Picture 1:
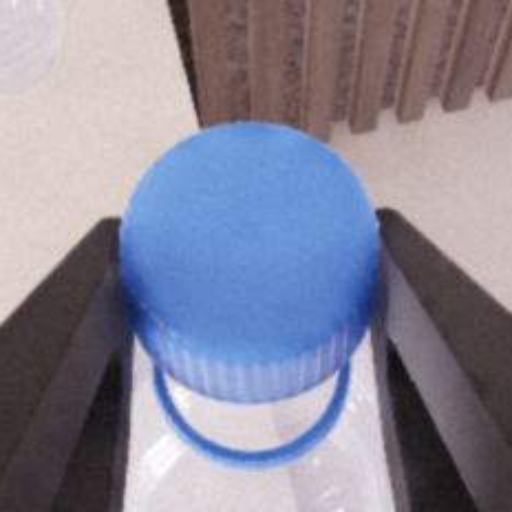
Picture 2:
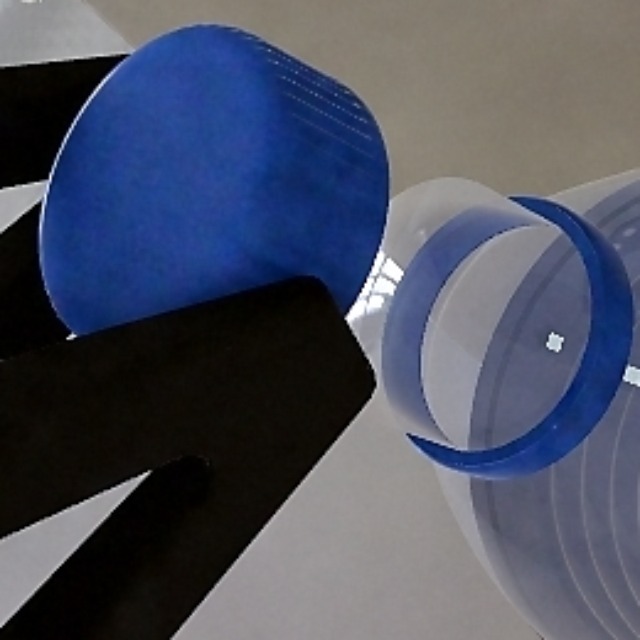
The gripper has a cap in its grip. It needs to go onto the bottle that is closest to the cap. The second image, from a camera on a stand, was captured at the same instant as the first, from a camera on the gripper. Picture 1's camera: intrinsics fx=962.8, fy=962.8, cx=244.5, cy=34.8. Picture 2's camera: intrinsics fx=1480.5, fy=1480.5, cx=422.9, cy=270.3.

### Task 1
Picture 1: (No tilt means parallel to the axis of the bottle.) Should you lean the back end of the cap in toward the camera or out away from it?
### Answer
toward
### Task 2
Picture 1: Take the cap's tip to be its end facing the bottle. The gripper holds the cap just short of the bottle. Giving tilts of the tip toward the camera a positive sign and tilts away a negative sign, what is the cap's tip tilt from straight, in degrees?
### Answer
+2.1°
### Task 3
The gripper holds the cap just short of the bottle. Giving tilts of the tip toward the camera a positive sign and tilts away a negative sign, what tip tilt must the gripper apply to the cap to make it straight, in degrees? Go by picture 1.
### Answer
-2.1°
